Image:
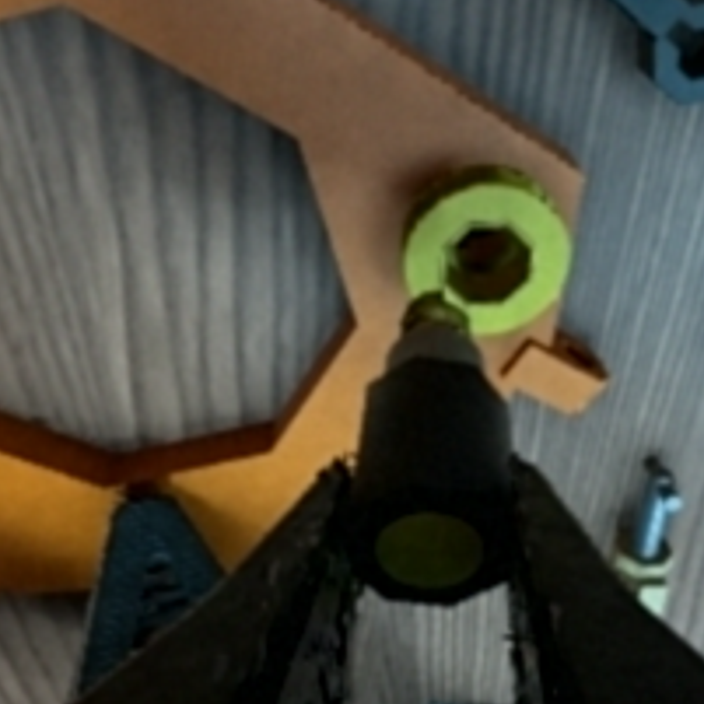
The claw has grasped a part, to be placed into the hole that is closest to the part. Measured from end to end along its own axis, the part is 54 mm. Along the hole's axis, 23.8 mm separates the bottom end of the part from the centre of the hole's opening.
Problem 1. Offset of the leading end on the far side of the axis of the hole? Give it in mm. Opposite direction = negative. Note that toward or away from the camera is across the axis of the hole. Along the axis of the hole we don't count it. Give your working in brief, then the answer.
Leading end at (436, 316), hole at (487, 265)
Gap along the axis ≈ 23.8 mm
Pushed straight in, it lands at (425, 253)
Its miss has a component of 26.6 px nearer to the camera
Scale that way ≈ 4.42 px/mm
Offset = 26.6 / 4.42 = 6.0 mm
So: -6.0

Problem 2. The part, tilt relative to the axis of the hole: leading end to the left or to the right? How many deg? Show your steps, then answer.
Leading end at (436, 316)
50 mm back along its center line: (430, 529)
If it were straight, that would be at (472, 532)
The difference has a component of 39.5 px to the left
At about 8.17 px/mm, that's 39.5 / 8.17 = 4.8 mm
Its rear end leans asin(4.8 / 50) = 6° that way, so its leading end points to the right
So: right, 6°

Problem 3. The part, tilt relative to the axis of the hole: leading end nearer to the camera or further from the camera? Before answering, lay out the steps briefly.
Leading end at (436, 316)
50 mm back along its center line: (430, 529)
If it were straight, that would be at (472, 532)
The difference has a component of 9.8 px nearer to the camera
At about 5.63 px/mm, that's 9.8 / 5.63 = 1.7 mm
Its rear end leans asin(1.7 / 50) = 2° that way, so its leading end points further from the camera
So: further

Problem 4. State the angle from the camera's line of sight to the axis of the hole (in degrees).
29°

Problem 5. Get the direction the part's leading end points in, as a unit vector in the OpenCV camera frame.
[0.01, -0.58, 0.81]

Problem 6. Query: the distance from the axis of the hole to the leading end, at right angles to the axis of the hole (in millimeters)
13.0 mm
